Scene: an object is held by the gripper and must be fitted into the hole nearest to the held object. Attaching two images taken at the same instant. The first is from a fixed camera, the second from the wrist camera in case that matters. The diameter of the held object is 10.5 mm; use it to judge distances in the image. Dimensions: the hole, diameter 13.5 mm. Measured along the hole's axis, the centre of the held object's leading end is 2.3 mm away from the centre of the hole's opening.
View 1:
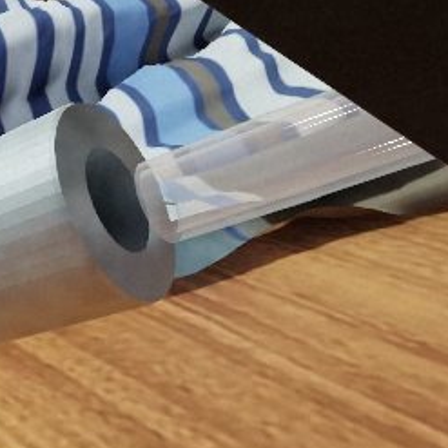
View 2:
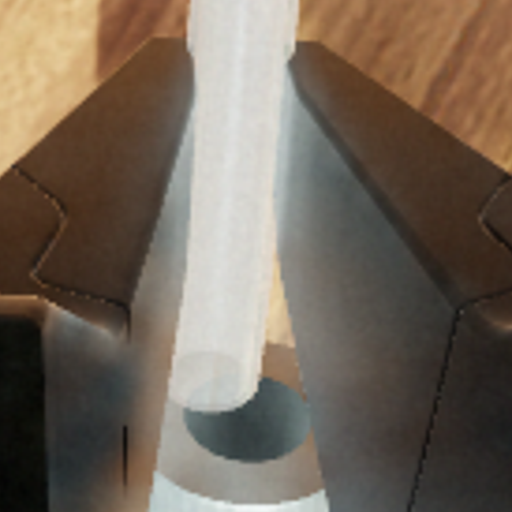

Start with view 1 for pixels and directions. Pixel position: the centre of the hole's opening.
[118, 198]
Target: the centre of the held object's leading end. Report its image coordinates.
[158, 202]
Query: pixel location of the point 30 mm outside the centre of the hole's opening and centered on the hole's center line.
[397, 97]
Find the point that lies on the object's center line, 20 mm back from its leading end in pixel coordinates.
[332, 140]
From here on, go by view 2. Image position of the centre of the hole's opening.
[247, 416]
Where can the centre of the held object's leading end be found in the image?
[209, 377]
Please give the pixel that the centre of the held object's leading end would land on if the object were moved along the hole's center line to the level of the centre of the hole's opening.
[207, 392]
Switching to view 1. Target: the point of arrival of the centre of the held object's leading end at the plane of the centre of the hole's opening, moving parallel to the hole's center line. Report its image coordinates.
[141, 208]
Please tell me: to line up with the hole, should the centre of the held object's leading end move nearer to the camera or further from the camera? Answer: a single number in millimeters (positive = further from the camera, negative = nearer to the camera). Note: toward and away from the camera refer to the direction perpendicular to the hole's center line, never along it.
-5.1
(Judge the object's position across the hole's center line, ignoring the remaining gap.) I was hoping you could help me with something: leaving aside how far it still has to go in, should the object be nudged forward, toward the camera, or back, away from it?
forward
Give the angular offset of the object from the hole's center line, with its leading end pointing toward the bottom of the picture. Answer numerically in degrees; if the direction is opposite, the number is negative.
0
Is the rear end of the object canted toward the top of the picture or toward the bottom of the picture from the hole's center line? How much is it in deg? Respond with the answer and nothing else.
0°
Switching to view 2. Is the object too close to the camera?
No.
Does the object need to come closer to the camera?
Yes.
